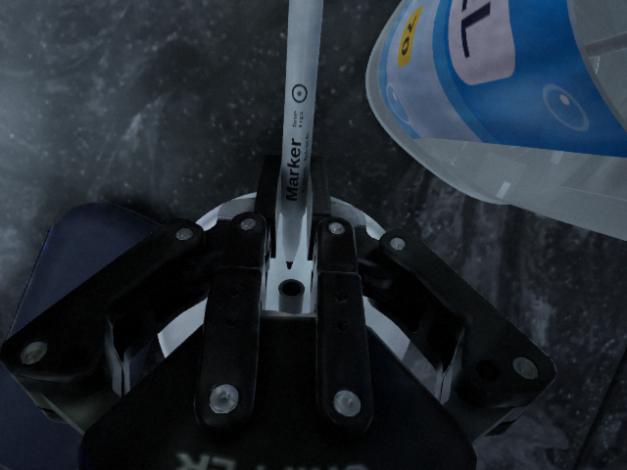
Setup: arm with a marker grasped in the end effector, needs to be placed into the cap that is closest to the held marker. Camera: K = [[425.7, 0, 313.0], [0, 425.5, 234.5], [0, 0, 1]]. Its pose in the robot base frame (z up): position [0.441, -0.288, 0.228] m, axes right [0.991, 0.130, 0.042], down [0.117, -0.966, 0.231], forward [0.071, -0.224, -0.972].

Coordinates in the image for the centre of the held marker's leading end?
[289, 269]
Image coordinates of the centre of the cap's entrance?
[291, 288]
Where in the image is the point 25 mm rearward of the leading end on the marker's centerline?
[291, 228]
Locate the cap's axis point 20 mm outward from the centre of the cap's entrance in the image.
[293, 259]
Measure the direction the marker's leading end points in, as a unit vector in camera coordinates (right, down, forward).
[-0.08, 0.75, 0.65]
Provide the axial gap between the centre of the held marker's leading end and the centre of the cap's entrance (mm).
12
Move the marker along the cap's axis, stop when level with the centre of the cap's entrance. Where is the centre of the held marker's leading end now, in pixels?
[288, 286]
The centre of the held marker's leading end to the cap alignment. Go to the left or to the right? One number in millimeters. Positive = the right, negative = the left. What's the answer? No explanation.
+2
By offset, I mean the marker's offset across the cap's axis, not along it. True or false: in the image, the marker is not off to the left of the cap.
False
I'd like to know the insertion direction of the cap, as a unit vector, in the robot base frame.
[0.07, -0.88, -0.46]
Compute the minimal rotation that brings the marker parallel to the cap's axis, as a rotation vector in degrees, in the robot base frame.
[0, 0, 1]
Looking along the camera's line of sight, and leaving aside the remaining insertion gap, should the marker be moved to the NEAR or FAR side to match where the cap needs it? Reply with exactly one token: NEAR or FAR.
NEAR
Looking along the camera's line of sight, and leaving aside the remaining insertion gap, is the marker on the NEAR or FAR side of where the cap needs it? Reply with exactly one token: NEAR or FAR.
FAR
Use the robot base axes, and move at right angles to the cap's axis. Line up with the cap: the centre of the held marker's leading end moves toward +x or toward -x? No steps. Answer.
+x
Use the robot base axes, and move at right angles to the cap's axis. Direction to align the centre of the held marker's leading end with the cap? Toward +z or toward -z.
+z
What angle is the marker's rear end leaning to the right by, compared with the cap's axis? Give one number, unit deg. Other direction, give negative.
+1
